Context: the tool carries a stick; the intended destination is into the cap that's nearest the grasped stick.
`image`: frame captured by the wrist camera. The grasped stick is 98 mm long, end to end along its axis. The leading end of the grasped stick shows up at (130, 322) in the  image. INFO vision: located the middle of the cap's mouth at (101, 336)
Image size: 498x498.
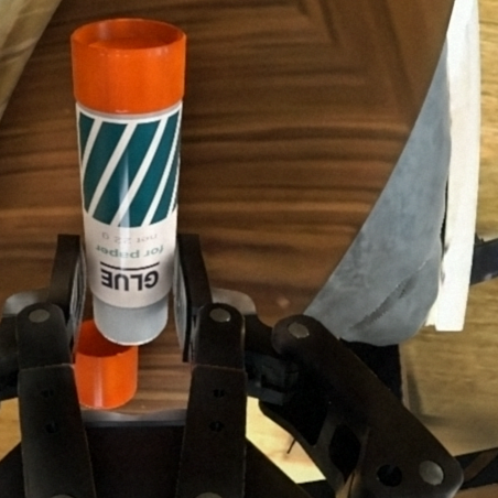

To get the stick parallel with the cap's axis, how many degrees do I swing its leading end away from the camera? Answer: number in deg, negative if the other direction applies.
-13
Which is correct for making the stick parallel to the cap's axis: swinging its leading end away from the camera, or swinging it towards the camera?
towards
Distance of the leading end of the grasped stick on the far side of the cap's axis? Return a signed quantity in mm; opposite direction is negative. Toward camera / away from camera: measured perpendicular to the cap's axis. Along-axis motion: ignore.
-17.2
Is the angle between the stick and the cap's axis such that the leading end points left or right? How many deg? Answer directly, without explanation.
right, 1 degree
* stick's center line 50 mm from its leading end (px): (129, 197)
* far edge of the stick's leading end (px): (129, 299)
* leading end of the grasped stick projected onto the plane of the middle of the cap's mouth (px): (130, 363)
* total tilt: 13 degrees
